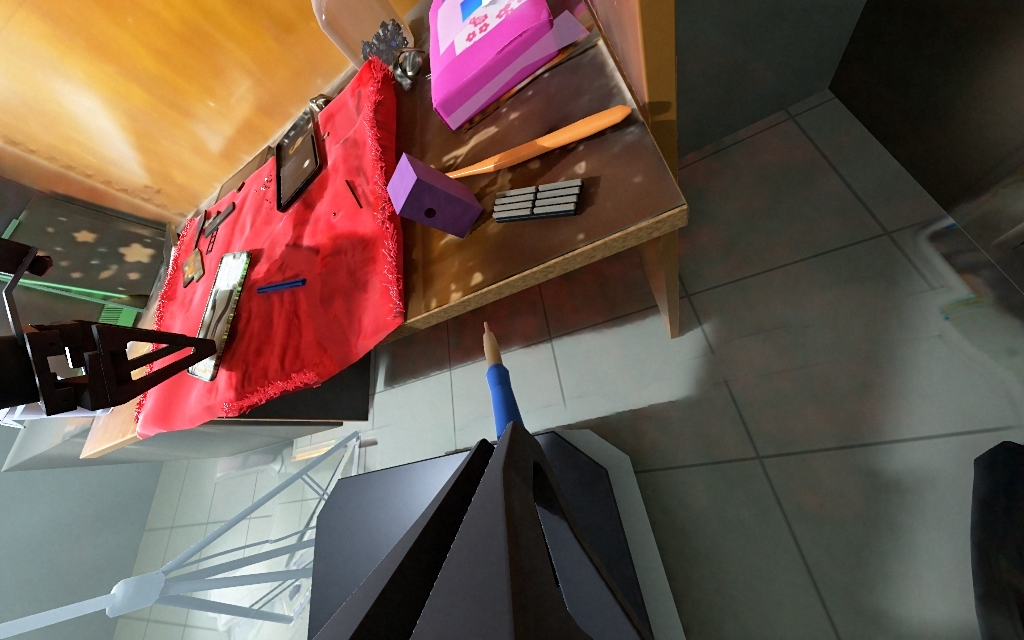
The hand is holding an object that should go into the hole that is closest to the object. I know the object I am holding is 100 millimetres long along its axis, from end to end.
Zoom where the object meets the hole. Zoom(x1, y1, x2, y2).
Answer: zoom(370, 170, 580, 380)
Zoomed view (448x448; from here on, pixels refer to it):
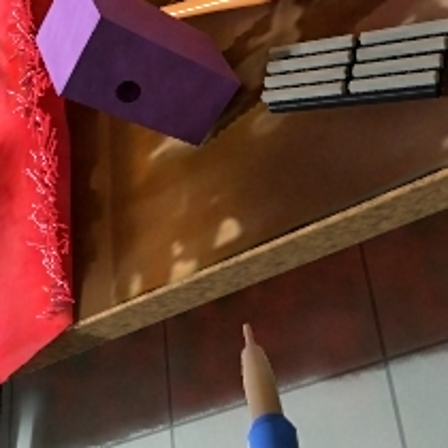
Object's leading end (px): (246, 326)
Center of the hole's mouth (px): (128, 92)
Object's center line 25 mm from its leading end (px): (267, 414)
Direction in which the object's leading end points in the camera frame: [-0.23, -0.71, 0.67]
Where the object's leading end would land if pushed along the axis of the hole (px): (127, 91)
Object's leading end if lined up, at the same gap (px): (247, 326)
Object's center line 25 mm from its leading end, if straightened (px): (292, 416)

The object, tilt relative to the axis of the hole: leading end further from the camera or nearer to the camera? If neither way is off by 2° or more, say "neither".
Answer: Further

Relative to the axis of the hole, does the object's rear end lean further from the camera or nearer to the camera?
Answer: Nearer

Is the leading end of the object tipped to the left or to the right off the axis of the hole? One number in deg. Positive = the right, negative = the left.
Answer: 9.9

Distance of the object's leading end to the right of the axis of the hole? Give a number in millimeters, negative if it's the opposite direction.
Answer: -0.2
